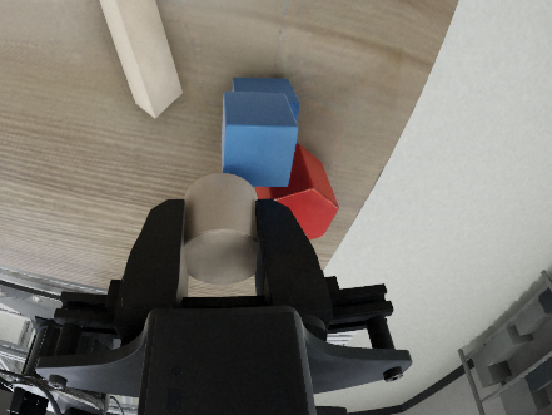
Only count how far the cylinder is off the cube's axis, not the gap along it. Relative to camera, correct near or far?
Near

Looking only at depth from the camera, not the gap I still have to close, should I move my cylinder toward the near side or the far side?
Toward the near side.

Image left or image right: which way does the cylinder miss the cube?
Image left

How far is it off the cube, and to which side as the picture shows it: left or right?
16.3 mm to the left

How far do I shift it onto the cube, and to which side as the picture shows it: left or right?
16.3 mm to the right
